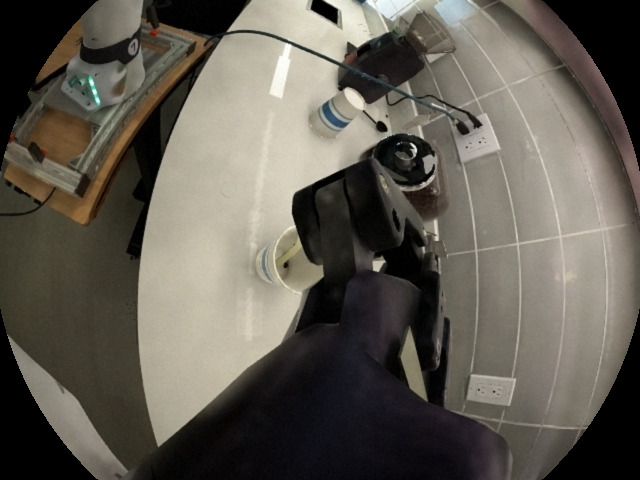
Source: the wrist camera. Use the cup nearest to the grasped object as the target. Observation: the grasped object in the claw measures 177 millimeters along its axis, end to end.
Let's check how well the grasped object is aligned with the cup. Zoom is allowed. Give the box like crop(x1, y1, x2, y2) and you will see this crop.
crop(240, 210, 360, 330)
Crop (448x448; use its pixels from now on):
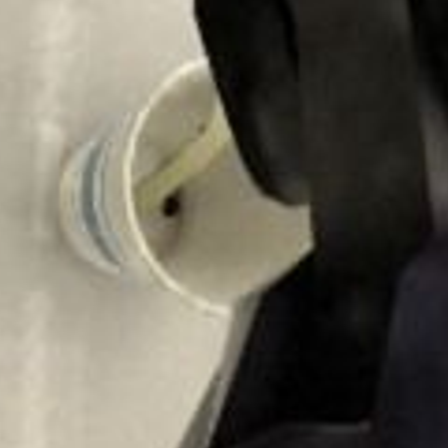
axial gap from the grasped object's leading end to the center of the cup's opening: 1.2 mm
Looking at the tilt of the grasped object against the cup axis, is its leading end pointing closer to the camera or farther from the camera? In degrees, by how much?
Hard to tell from this view: somewhere between 8 degrees closer and 35 degrees farther. I'd look again from closer, or from another side.
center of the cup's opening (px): (246, 184)
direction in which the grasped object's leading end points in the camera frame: [-0.56, 0.10, 0.82]
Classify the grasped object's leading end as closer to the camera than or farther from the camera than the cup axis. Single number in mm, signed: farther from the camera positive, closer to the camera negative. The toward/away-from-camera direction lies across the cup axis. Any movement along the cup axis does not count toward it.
-0.8
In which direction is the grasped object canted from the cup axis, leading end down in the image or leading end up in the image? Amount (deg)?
Unclear from this view: somewhere between 41 degrees up and 2 degrees down. A closer look or another angle would help.
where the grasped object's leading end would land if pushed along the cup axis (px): (244, 181)
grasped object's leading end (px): (246, 180)
